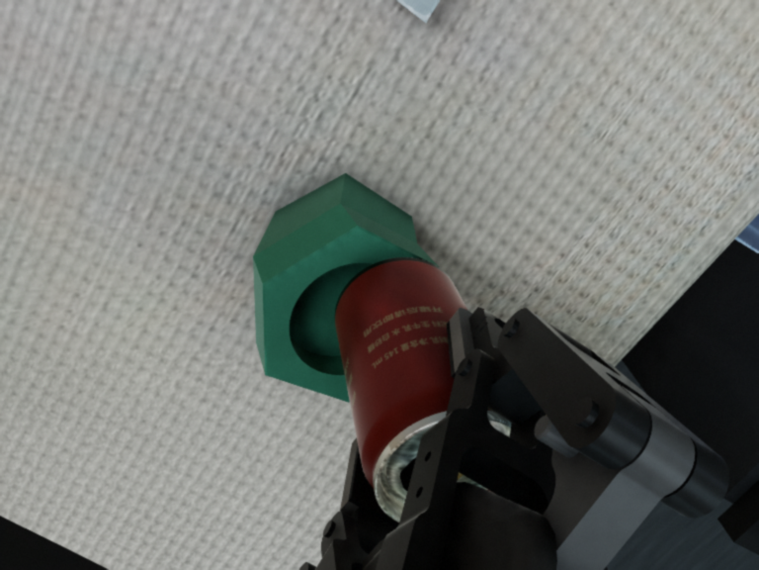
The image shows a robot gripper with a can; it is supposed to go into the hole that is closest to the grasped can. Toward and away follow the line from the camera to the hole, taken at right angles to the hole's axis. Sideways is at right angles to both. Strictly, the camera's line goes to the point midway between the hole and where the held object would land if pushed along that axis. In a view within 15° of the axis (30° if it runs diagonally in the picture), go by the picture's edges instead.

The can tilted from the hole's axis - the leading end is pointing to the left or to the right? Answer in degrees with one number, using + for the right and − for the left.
9
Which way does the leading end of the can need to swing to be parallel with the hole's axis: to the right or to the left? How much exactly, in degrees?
9° left
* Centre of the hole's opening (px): (353, 321)
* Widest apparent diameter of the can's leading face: 126 px
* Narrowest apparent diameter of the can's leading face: 102 px
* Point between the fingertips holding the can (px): (428, 395)
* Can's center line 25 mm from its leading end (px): (409, 348)
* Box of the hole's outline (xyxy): [289, 263, 413, 375]
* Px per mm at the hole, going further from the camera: 1.9
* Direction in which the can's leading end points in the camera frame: [-0.17, -0.52, 0.84]
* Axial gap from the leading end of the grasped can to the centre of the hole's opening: 6.1 mm
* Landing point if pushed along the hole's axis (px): (392, 304)
